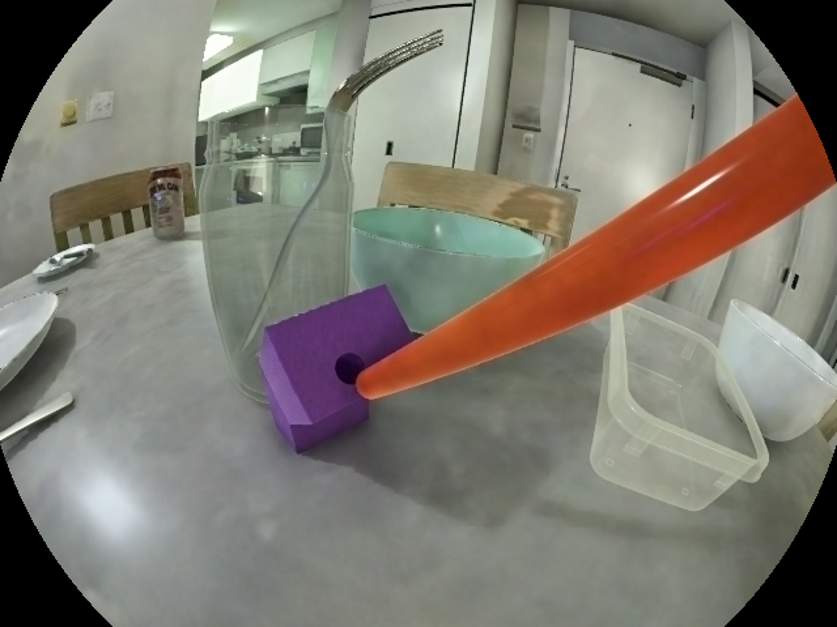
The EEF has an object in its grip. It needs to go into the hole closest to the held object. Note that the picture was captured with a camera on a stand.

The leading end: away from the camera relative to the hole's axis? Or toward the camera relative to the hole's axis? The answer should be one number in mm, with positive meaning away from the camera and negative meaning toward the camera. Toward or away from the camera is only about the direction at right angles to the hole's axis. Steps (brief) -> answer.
Leading end at (369, 384), hole at (350, 368)
Gap along the axis ≈ 3.2 mm
Pushed straight in, it lands at (365, 385)
Its miss has a component of 6.5 px away from the camera
Scale that way ≈ 3.31 px/mm
Offset = 6.5 / 3.31 = 2.0 mm
Final answer: +2.0
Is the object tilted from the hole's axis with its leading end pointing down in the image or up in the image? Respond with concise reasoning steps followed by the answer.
Leading end at (369, 384)
50 mm back along its center line: (505, 321)
If it were straight, that would be at (511, 330)
The difference has a component of 10.8 px up in the image
At about 7.33 px/mm, that's 10.8 / 7.33 = 1.5 mm
Its back end leans asin(1.5 / 50) = 2° that way, so its leading end points down in the image
Final answer: down
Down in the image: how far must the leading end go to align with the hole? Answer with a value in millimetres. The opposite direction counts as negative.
-6.0
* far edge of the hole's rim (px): (364, 362)
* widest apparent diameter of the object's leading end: 30 px
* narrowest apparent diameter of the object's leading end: 28 px
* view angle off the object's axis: 23°
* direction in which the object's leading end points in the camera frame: [-0.50, 0.36, 0.79]
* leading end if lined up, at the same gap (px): (354, 366)
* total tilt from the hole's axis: 2°
